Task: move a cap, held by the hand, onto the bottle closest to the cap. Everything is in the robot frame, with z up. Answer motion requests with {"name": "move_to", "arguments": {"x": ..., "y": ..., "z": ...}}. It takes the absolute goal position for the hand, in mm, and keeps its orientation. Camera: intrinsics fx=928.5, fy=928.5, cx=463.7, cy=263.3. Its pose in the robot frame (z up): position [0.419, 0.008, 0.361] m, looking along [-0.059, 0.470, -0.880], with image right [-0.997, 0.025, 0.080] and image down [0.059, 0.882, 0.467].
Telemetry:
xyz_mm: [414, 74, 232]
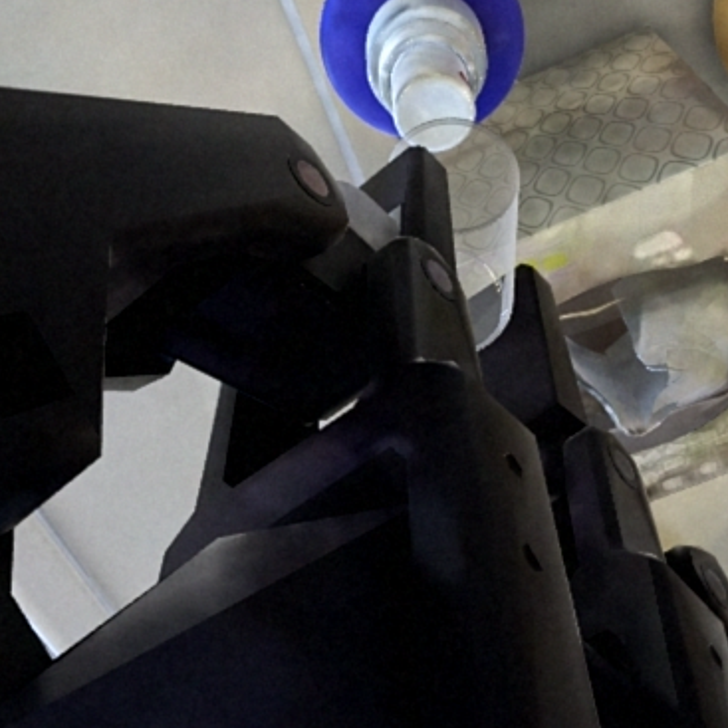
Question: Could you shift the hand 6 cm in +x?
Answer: {"name": "move_to", "arguments": {"x": 474, "y": 74, "z": 232}}
